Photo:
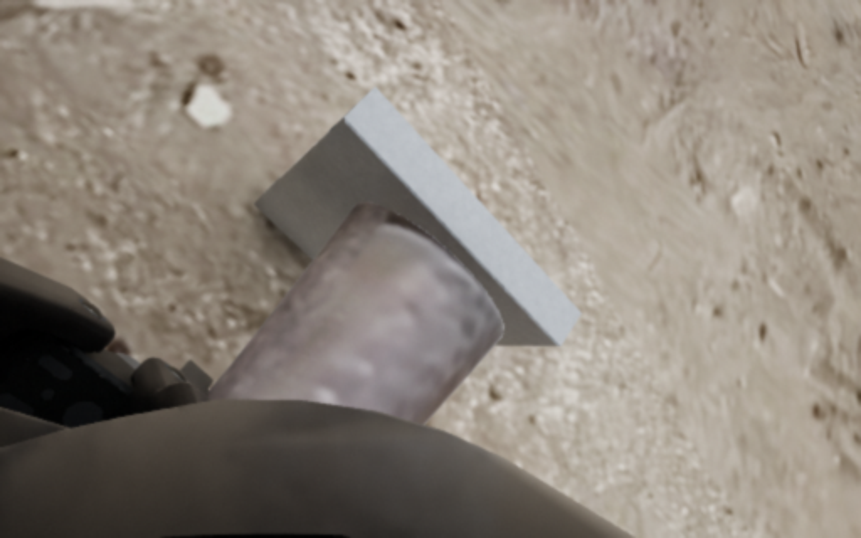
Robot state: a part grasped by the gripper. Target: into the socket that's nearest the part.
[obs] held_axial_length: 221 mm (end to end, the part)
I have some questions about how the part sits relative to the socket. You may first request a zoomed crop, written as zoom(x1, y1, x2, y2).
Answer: zoom(280, 0, 780, 500)
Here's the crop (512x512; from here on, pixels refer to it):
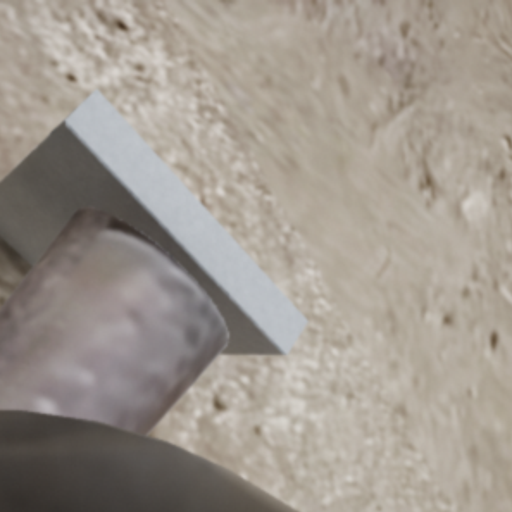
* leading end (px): [151, 278]
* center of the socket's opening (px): [153, 275]
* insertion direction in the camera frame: [0.57, -0.72, 0.39]
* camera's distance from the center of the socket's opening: 21.2 cm
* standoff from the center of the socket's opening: 1.54 cm
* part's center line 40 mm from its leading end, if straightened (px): [62, 391]
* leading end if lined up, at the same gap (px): [126, 308]
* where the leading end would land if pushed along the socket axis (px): [181, 240]

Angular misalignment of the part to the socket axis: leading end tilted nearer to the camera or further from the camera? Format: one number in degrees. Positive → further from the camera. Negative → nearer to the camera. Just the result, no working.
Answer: -0.6

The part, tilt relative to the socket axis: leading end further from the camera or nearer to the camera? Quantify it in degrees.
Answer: nearer, 0.6 degrees

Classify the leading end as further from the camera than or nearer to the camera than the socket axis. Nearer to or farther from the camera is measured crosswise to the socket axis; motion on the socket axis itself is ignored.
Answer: nearer

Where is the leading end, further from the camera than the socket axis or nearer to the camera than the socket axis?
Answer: nearer
